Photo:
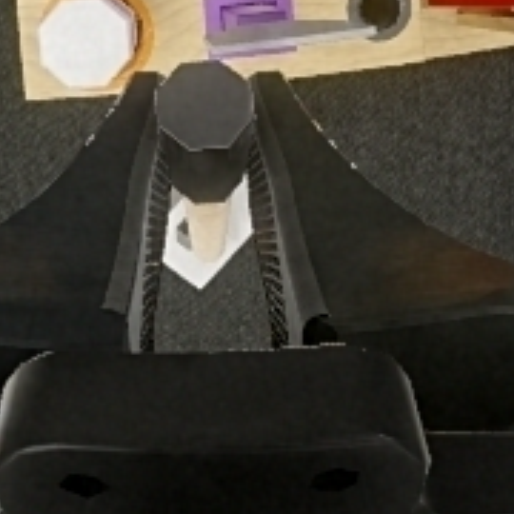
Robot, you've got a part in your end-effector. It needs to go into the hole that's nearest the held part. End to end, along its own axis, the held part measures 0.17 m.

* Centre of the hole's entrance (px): (194,233)
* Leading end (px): (208,248)
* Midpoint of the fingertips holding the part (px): (204,105)
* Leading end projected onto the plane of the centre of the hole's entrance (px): (207,241)
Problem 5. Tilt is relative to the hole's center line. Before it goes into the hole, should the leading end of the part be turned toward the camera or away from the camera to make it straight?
toward
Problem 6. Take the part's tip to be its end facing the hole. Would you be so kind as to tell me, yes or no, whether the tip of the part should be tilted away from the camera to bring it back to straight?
No
